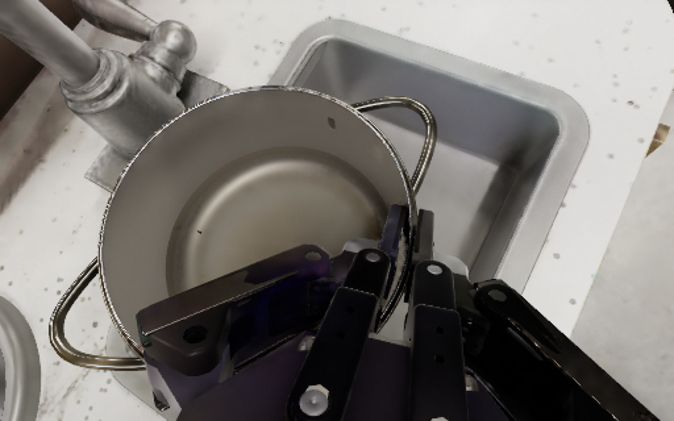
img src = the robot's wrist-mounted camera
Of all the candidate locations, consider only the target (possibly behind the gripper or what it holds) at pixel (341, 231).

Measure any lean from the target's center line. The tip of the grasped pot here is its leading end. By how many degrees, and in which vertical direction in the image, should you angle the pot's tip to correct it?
2.1° up
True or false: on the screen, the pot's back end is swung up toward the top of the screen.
True
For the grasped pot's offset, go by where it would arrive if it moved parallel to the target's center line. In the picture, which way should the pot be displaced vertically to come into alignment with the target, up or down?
Up
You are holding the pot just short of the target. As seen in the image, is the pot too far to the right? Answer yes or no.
No
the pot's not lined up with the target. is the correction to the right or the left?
to the right
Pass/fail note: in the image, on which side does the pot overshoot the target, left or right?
Left
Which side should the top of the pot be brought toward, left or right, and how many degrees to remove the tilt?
Left, 4.1°
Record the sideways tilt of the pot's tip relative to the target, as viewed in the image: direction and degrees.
Left, 4.1°
